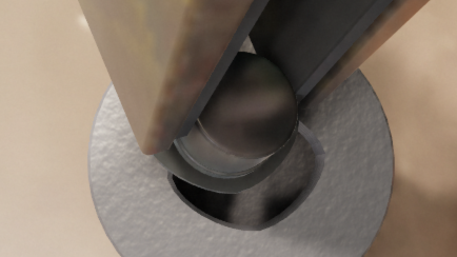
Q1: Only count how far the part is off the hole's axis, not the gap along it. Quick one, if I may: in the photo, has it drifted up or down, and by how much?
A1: Up, 5.8 mm
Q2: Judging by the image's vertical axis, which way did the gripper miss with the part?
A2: Up
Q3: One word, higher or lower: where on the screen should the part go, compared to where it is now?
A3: lower
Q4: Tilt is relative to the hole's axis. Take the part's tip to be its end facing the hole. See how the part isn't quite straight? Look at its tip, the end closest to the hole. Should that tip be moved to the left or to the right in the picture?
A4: Right
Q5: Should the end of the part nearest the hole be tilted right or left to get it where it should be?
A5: right
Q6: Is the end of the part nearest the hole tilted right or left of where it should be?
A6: left
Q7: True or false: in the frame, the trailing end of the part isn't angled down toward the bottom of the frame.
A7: True
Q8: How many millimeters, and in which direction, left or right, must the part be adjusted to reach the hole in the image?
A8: 4.2 mm, right
